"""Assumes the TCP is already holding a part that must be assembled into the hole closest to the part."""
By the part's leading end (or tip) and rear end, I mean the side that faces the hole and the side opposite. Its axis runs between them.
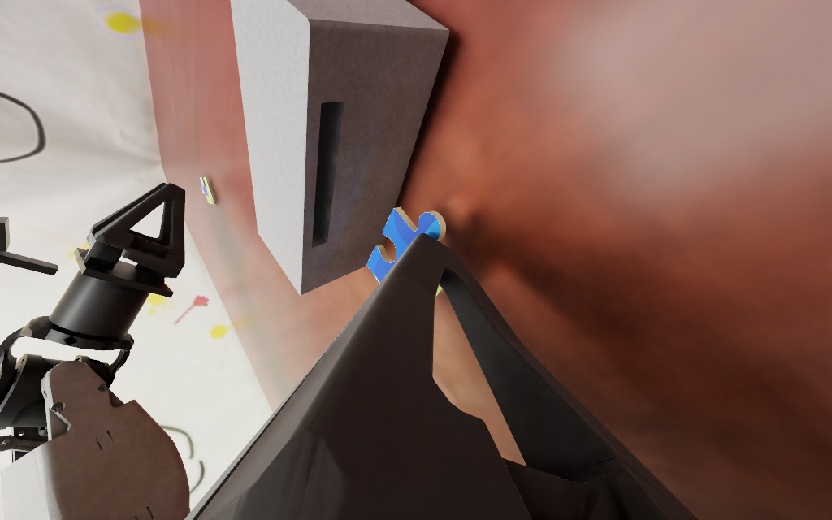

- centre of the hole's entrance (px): [324, 187]
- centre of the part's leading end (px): [381, 237]
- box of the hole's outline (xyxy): [311, 101, 344, 248]
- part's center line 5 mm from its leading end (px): [389, 248]
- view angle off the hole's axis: 50 deg
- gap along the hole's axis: 14 mm
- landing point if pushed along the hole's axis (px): [358, 211]
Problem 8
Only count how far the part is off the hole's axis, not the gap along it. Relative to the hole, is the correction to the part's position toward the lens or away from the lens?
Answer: Toward the lens
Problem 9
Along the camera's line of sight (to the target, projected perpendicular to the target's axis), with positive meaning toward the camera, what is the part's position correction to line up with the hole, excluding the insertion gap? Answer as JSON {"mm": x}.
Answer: {"mm": 21}
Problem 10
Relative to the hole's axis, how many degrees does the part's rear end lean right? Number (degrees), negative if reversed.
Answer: -3
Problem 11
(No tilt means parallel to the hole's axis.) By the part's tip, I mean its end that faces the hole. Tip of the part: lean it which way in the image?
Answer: Left
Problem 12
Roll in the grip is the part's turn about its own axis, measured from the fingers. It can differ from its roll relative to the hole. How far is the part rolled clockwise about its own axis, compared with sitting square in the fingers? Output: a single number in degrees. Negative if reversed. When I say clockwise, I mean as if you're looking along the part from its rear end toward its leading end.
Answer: -15
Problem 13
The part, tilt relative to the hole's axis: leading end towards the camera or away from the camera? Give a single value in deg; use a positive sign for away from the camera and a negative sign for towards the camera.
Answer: 0
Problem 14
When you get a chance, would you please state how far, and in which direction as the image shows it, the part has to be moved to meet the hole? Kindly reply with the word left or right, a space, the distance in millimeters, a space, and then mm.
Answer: left 3 mm
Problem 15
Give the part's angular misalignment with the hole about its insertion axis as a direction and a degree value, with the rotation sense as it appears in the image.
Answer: clockwise 7 deg
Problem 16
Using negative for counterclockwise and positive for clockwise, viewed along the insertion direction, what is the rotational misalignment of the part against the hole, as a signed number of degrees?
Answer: +7°
